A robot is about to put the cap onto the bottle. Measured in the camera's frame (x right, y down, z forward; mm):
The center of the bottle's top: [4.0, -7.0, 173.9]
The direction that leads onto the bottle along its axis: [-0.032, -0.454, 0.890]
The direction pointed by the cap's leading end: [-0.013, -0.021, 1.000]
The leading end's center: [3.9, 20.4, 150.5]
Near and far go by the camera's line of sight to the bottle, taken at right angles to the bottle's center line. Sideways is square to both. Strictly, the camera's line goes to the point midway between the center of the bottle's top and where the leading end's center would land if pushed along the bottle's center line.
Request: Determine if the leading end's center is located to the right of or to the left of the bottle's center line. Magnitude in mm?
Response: 3 mm left
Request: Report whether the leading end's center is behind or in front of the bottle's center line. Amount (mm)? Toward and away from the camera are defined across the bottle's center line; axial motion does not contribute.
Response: 14 mm behind
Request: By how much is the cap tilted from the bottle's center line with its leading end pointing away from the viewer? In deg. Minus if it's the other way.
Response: 26
